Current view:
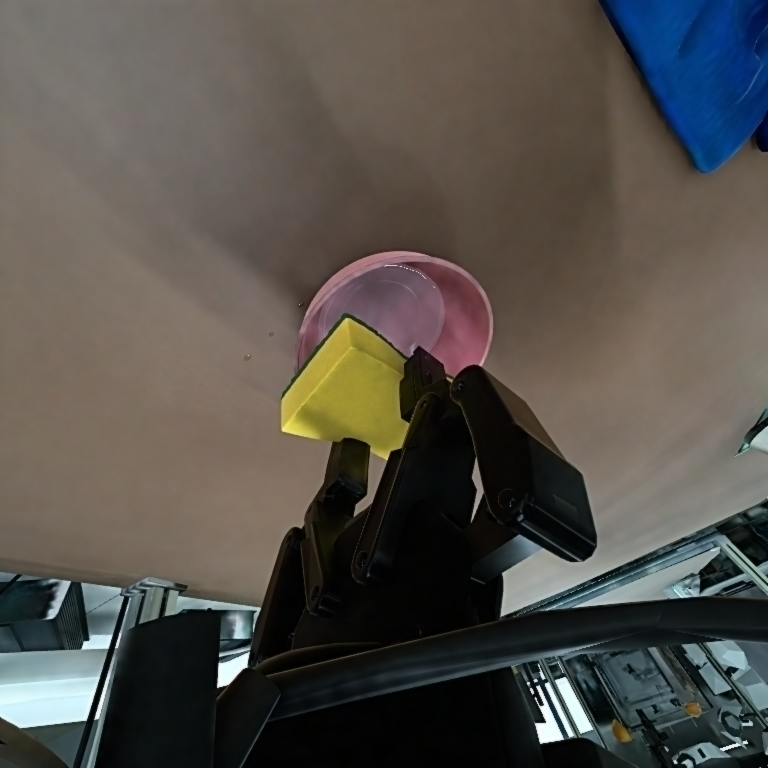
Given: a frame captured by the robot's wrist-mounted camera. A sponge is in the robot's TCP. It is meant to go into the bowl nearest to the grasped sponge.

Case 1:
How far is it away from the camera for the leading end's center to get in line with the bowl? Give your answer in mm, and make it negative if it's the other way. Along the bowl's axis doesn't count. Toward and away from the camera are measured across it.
-3.6
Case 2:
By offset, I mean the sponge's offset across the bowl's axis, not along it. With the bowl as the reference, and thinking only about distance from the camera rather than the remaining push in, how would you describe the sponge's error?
Further from the camera than the target
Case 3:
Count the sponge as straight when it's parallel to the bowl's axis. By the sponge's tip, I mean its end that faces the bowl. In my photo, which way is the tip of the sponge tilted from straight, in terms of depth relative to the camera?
Toward the camera
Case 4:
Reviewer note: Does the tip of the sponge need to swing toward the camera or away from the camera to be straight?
The tip needs to swing 2.7° away from the camera.
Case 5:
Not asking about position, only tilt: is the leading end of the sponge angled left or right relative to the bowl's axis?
right
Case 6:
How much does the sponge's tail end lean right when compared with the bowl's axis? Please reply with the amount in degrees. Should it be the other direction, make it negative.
-2.9
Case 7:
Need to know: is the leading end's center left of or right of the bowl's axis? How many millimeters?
left, 19.6 mm
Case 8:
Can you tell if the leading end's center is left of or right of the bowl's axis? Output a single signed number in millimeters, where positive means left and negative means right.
19.6
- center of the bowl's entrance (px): (398, 359)
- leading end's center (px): (377, 385)
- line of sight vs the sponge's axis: 46.0 degrees
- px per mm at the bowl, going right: 1.5
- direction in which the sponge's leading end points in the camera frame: [-0.21, -0.69, 0.69]
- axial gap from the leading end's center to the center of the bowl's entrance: 11.0 mm
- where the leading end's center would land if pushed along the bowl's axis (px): (373, 374)
